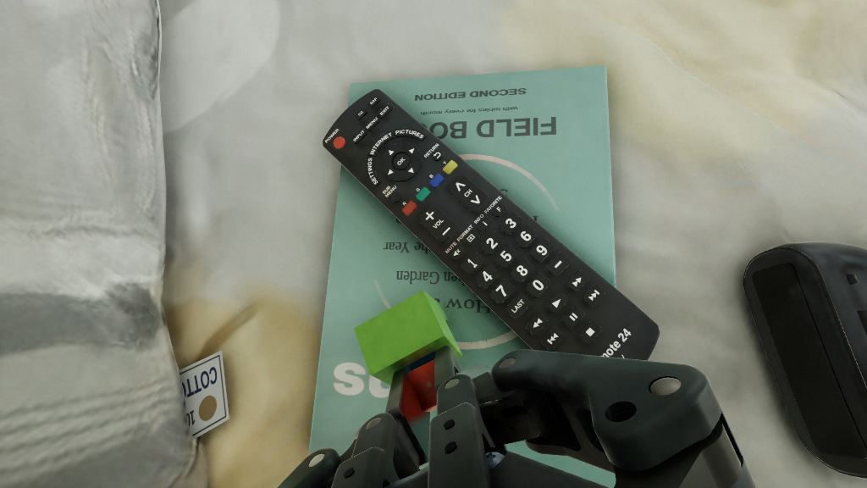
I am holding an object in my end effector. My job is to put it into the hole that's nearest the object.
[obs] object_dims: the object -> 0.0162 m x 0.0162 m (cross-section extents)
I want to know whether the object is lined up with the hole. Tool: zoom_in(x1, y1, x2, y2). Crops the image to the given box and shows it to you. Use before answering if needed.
zoom_in(370, 300, 480, 410)
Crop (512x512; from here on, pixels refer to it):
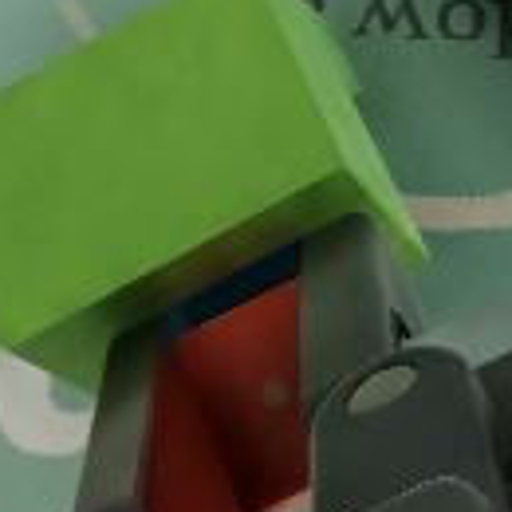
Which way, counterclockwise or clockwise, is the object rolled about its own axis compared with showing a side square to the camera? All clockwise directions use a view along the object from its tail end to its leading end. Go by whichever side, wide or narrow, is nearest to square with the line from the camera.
Counterclockwise
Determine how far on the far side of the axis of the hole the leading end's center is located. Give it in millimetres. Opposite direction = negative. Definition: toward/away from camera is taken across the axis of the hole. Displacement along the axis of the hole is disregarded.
-7.7
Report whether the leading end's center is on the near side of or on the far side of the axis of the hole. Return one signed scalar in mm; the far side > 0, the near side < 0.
-7.7
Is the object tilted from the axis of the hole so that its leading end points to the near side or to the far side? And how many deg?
Near side, 7.6°
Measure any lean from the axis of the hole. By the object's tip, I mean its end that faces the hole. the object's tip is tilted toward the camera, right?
yes
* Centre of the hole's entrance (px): (251, 302)
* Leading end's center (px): (259, 313)
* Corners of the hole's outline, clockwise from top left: (133, 328), (310, 231), (359, 278), (197, 367)
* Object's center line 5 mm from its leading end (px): (281, 365)
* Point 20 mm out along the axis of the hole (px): (337, 504)
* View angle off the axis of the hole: 71.4°
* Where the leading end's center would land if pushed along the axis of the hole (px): (243, 275)
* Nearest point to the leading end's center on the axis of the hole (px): (266, 339)
